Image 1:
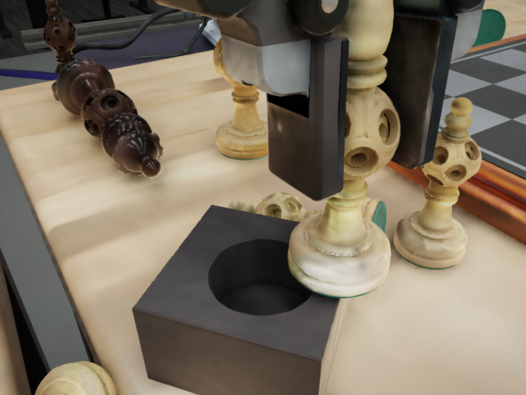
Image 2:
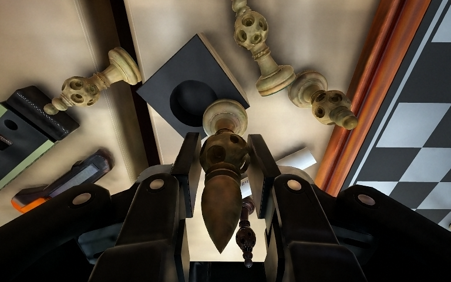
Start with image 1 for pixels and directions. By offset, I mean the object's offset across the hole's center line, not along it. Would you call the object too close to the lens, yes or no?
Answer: No

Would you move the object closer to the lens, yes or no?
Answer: Yes

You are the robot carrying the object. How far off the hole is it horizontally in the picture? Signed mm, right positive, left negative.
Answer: +22 mm

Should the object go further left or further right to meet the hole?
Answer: left
